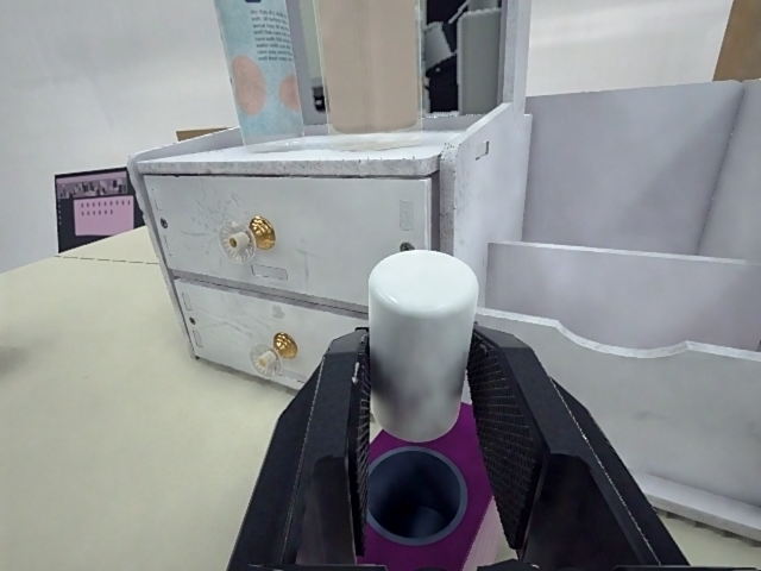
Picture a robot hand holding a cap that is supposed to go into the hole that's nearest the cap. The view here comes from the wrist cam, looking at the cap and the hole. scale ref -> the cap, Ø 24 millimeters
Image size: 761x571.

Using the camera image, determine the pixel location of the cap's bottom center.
[414, 402]
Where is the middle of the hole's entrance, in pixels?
[412, 489]
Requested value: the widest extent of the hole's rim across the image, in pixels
96 px
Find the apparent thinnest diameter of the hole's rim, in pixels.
87 px
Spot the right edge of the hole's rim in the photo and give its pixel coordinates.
[460, 489]
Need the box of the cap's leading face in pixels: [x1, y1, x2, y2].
[370, 369, 459, 443]
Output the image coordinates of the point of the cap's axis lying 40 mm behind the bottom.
[422, 284]
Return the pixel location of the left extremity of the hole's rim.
[365, 490]
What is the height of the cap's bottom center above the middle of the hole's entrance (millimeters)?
19.0 mm
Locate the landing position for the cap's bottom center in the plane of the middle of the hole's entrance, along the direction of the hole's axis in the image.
[416, 452]
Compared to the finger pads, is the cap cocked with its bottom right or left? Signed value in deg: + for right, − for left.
0
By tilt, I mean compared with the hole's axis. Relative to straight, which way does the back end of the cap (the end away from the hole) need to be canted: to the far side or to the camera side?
Far side
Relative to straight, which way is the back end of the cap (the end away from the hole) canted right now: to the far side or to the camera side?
Camera side
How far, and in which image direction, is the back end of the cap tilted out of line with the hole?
4° to the right
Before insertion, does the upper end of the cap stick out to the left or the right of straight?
right
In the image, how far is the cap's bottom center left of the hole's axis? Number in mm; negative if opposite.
-1.6
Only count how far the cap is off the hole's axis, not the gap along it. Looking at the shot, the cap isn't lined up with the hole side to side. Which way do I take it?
Left
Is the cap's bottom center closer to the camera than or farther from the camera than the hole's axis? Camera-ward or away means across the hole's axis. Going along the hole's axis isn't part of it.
Farther
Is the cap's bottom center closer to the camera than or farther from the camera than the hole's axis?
Farther
